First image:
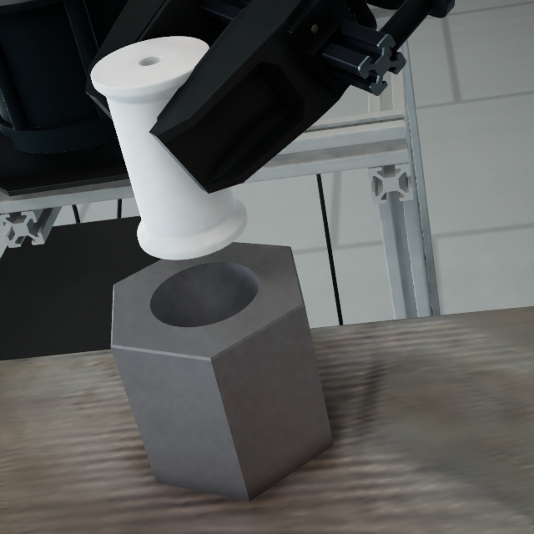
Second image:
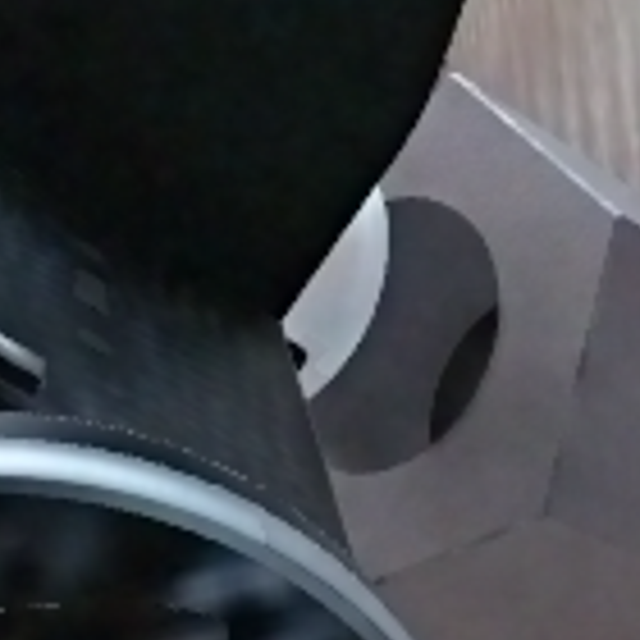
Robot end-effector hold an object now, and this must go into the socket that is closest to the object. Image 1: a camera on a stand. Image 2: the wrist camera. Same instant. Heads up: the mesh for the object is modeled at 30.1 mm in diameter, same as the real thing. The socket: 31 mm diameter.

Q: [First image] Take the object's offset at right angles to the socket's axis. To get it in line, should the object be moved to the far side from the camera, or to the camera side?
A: To the camera side, 2 mm.
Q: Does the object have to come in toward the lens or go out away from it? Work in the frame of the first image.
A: in
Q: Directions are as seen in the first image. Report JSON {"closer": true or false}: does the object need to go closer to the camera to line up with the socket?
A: {"closer": true}
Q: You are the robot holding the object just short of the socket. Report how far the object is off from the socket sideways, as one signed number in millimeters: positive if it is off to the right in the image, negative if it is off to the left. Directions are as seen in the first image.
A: +2 mm
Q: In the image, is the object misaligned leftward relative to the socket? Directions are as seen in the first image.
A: No
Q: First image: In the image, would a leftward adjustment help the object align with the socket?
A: Yes
